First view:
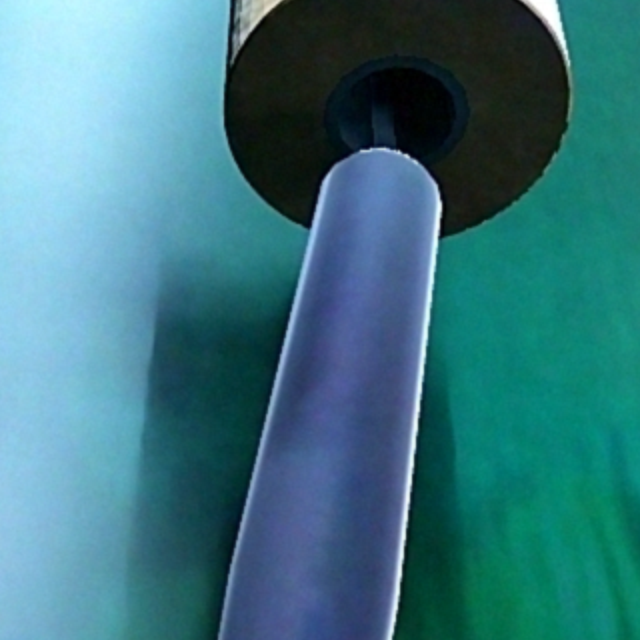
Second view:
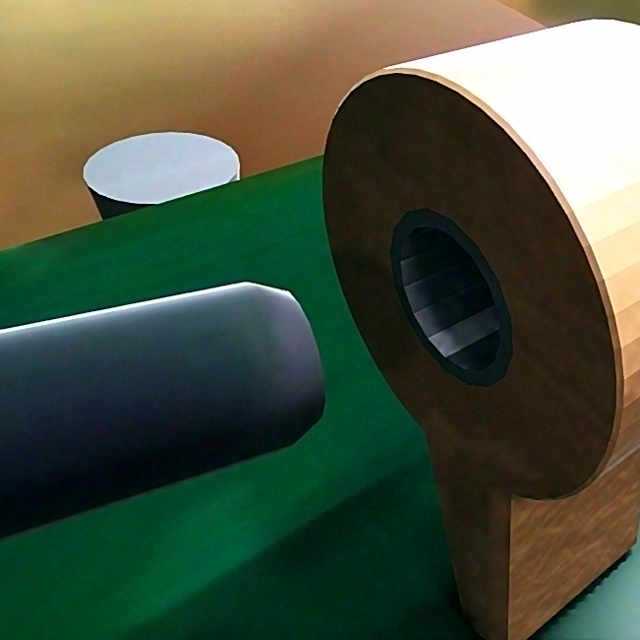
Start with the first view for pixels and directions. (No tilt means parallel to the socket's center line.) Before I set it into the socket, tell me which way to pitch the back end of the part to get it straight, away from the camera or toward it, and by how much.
Away from the camera by 9°
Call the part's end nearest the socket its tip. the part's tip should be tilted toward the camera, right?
yes
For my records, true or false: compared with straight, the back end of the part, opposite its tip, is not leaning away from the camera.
True
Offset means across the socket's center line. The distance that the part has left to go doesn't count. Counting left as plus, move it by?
-3 mm
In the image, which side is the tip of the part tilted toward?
Right
